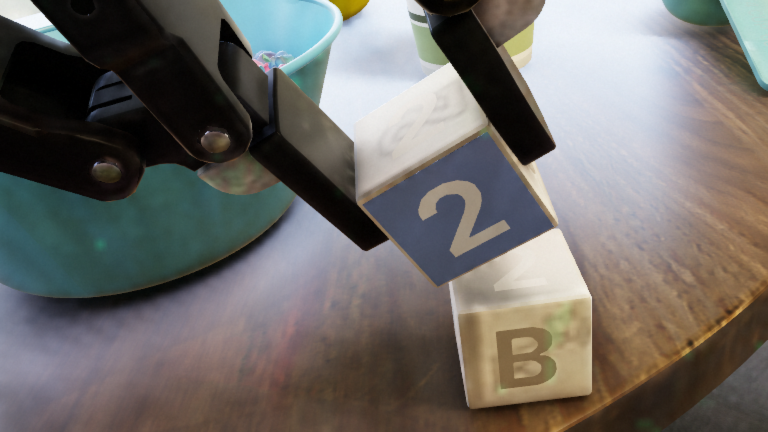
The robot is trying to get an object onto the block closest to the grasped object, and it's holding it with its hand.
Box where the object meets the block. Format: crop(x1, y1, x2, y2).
crop(310, 50, 680, 420)
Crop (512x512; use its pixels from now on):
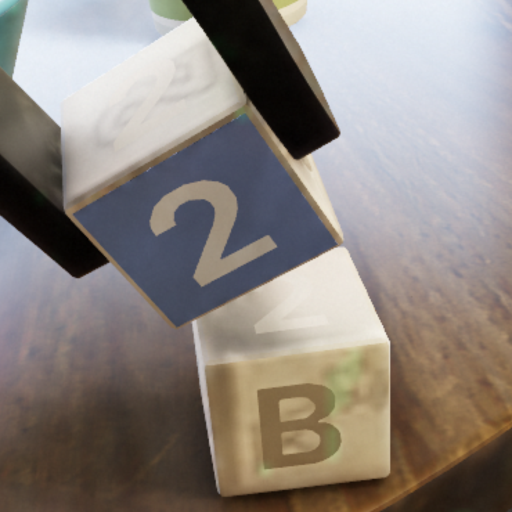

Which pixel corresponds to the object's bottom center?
[241, 229]

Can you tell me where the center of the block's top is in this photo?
[279, 300]

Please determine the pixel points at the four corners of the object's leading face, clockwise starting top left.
[155, 215], [304, 131], [348, 245], [173, 335]

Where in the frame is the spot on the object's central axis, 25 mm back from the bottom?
[158, 122]

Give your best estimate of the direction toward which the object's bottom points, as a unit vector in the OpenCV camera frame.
[0.57, 0.62, 0.54]

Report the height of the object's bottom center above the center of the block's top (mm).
15.6 mm

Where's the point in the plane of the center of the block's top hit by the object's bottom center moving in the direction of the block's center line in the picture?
[249, 308]

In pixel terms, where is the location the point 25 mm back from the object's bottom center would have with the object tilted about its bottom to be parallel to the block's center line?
[228, 83]

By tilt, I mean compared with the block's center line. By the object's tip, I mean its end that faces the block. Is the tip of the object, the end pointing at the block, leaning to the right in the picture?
Yes

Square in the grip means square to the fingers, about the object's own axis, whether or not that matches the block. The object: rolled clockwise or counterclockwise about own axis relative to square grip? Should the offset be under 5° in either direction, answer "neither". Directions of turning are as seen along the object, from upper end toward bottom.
neither

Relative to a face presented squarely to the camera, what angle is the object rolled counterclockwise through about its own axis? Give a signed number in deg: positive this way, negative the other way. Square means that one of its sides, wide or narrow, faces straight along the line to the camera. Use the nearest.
-15

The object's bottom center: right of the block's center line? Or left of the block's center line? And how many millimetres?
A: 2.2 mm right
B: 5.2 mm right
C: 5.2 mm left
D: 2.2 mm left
C

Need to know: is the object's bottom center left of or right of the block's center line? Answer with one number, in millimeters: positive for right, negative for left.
-5.2

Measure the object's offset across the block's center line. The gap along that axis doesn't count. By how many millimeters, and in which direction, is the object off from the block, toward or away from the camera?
1.9 mm toward the camera

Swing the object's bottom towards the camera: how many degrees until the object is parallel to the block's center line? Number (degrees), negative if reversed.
13

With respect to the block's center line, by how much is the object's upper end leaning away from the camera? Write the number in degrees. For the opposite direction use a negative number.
-13

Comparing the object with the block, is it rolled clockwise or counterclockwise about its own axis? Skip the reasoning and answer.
clockwise

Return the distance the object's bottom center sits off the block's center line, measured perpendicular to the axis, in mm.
5.5 mm

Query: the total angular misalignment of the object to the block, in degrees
28°
